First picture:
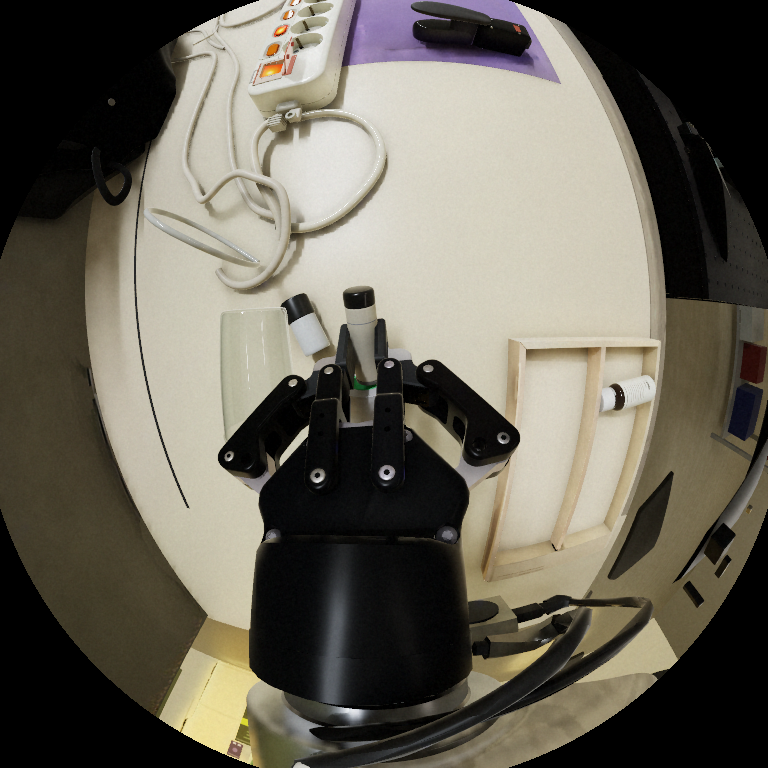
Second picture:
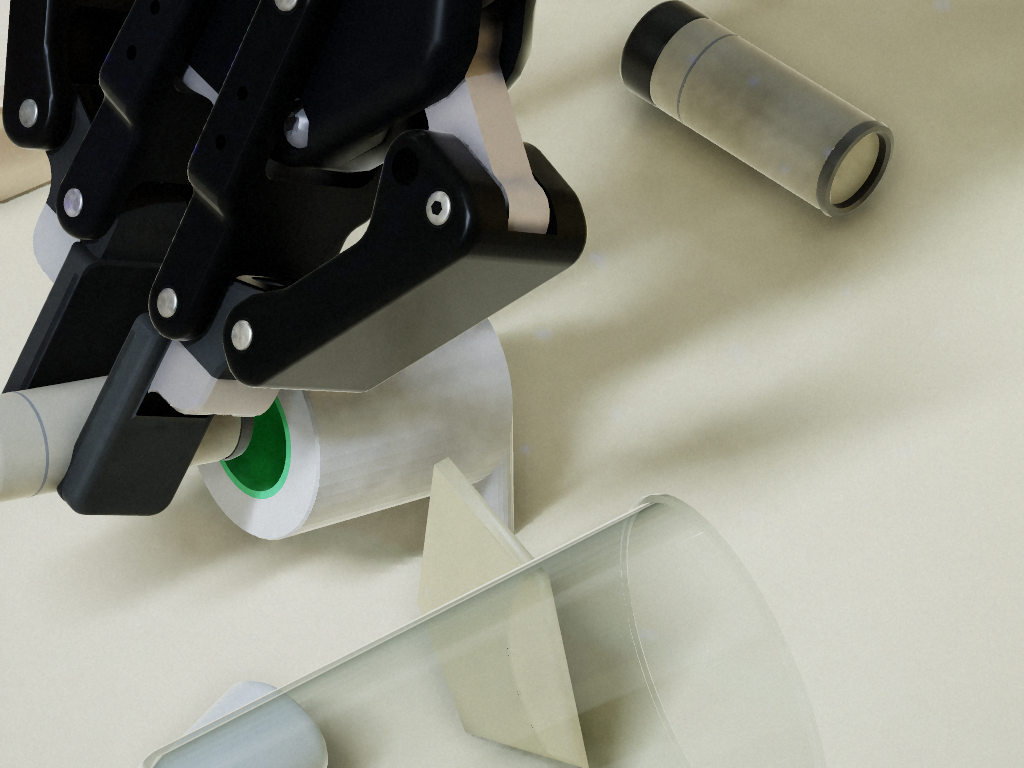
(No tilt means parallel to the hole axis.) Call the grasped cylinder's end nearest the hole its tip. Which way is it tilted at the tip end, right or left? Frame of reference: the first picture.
left
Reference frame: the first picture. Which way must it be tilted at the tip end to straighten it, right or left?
right
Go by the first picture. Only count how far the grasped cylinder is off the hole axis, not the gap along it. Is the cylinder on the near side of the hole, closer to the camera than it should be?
Yes
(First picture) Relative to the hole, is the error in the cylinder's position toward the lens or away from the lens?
Toward the lens
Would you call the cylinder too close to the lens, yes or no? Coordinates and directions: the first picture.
Yes
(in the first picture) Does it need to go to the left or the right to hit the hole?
left
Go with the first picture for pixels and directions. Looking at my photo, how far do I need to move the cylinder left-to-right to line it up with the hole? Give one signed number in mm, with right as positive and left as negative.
-1.9 mm
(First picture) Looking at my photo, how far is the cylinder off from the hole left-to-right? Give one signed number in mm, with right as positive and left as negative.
+1.9 mm
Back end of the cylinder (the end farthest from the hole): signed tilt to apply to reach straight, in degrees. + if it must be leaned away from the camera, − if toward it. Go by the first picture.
2.3°
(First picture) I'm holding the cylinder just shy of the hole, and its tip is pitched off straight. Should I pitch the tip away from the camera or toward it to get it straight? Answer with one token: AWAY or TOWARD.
TOWARD
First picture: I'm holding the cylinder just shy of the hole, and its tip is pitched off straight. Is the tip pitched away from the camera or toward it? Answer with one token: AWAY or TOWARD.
AWAY
